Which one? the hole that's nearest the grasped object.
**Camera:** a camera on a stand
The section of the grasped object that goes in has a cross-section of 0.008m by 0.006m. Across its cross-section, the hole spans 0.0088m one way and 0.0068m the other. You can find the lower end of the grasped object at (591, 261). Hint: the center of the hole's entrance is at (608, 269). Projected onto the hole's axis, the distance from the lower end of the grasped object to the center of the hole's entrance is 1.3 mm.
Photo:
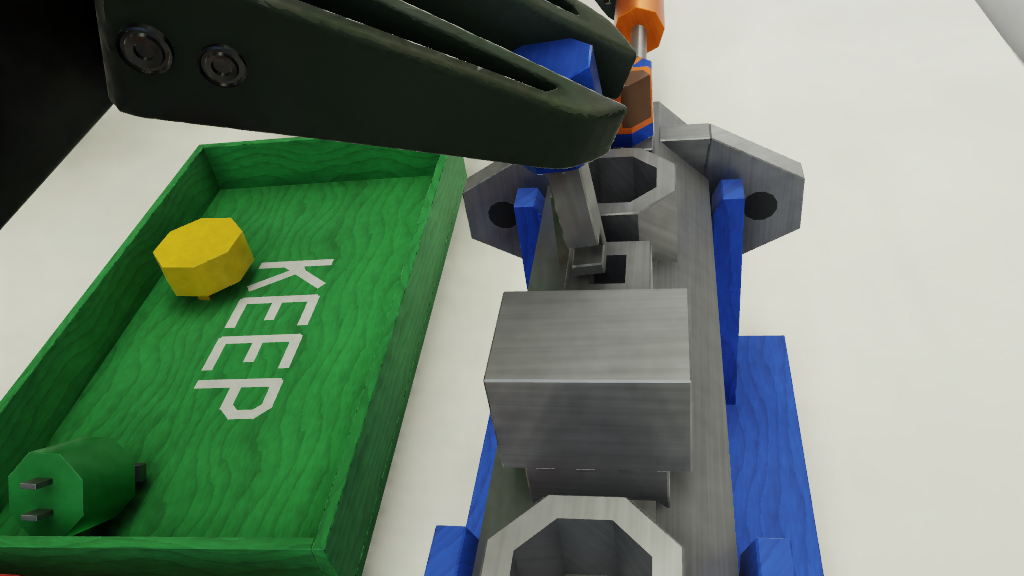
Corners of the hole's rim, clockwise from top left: (591, 255), (626, 254), (625, 283), (588, 284)
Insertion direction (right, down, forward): [0.14, 0.77, 0.62]
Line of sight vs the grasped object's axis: 50°
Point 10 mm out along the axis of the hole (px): (604, 226)
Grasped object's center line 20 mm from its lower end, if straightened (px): (582, 170)
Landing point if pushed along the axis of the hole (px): (591, 266)
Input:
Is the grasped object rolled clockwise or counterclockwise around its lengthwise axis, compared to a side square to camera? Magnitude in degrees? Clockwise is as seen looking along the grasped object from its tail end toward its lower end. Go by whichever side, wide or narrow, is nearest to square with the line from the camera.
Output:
13° clockwise
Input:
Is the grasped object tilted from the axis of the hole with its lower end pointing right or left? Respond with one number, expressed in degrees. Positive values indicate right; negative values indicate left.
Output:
6
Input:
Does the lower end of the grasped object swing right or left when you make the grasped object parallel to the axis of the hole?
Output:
Left
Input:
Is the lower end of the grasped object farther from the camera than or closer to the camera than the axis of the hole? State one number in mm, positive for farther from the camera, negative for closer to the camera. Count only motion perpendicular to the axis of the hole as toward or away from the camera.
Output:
1.3
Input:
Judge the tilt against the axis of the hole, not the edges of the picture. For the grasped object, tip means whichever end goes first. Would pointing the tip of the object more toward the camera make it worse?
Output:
No
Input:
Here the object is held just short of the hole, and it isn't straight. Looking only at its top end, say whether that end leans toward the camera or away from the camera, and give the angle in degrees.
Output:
Toward the camera, 3°
